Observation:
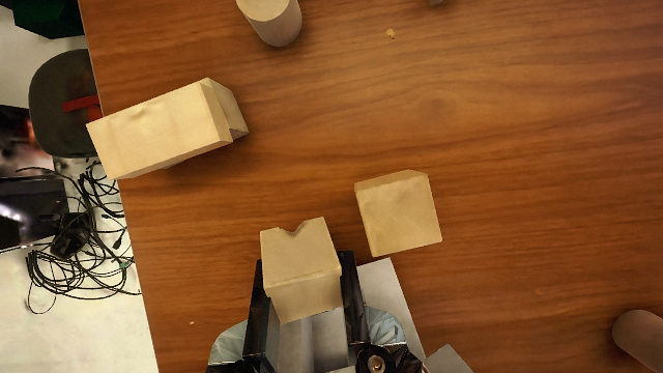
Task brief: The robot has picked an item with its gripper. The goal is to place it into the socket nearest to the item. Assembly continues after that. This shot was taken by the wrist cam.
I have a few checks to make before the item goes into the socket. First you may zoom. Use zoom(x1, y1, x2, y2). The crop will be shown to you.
zoom(240, 193, 420, 373)
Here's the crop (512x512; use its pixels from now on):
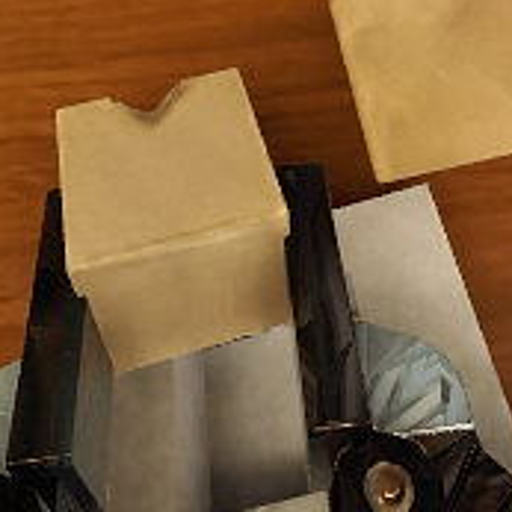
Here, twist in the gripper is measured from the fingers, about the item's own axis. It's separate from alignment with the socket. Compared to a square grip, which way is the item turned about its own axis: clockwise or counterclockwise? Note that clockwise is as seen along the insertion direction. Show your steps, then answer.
Across its leading end, its midline runs from (99,291) to (271,243)
Square in the fingers, that would run from (99,276) to (274,256)
So it's rolled about 10° counterclockwise
Answer: counterclockwise
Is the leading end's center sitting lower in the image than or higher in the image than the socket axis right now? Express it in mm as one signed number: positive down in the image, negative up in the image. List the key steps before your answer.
Leading end at (187,266), socket at (270,382)
Gap along the axis ≈ 20.9 mm
Pushed straight in, it lands at (227,322)
Its miss has a component of 65.6 px up in the image
Scale that way ≈ 5.73 px/mm
Offset = 65.6 / 5.73 = 11.4 mm
Answer: -11.4
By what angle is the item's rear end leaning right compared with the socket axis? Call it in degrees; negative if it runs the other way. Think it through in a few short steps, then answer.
Leading end at (187,266)
20 mm back along its center line: (171,194)
If it were straight, that would be at (140,201)
The difference has a component of 29.5 px right
At about 6.24 px/mm, that's 29.5 / 6.24 = 4.7 mm
Its rear end leans asin(4.7 / 20) = 14° that way, so its leading end points left
Answer: 14
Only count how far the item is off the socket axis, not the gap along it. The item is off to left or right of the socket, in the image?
Left
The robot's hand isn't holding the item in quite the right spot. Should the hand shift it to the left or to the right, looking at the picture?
It should shift it to the right.
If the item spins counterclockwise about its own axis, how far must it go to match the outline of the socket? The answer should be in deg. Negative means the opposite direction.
-8
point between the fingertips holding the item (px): (193,208)
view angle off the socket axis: 27 degrees
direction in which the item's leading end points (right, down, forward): [0.06, 0.79, 0.61]
